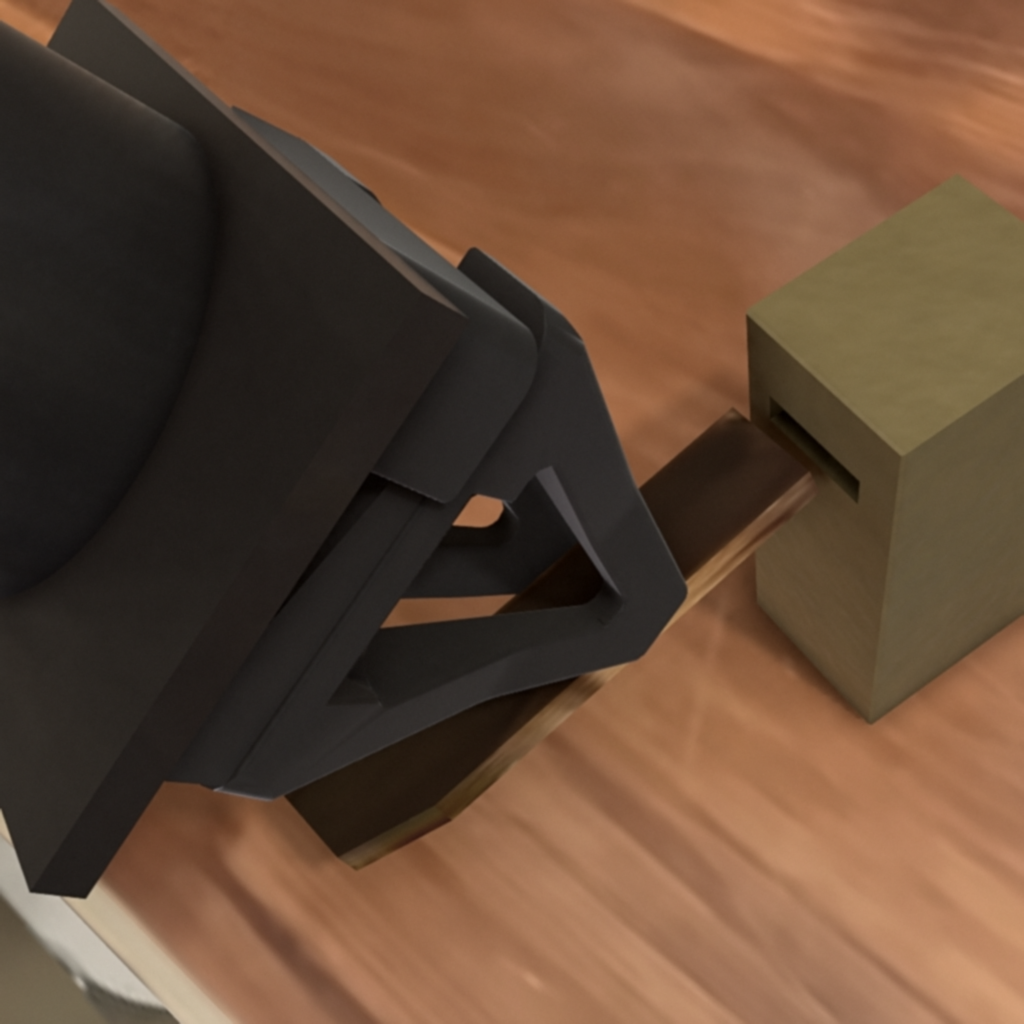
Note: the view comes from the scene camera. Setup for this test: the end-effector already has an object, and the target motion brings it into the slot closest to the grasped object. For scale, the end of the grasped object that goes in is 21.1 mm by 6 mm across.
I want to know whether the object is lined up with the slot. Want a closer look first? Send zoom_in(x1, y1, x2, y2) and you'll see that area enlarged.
zoom_in(640, 290, 950, 600)
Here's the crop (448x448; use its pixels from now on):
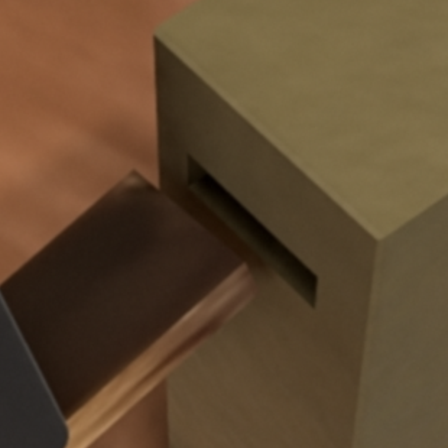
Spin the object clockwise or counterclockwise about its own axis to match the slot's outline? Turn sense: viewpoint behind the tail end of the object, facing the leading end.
Clockwise
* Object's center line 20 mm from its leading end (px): (65, 342)
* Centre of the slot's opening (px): (250, 230)
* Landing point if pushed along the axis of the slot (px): (215, 215)
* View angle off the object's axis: 78 degrees
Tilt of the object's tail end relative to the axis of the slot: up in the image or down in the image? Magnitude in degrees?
Down, 7 degrees
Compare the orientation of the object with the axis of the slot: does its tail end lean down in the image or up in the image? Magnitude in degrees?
Down, 7 degrees
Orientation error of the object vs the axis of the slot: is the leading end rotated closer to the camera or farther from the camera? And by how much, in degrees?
Closer, 8 degrees
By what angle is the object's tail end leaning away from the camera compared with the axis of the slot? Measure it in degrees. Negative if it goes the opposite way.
8
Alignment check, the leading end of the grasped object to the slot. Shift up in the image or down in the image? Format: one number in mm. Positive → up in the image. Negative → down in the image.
-3.5
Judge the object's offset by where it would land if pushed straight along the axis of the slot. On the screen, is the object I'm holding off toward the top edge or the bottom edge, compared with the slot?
top
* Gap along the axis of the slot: 2.7 mm
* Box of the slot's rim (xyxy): [187, 152, 317, 310]
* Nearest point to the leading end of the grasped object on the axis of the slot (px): (231, 242)
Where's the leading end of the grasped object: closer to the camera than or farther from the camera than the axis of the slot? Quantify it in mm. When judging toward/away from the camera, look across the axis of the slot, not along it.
Farther, 6.0 mm
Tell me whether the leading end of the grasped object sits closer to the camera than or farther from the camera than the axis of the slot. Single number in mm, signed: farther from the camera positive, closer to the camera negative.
6.0
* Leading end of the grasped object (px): (197, 227)
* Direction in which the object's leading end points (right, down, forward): [0.76, -0.65, 0.04]
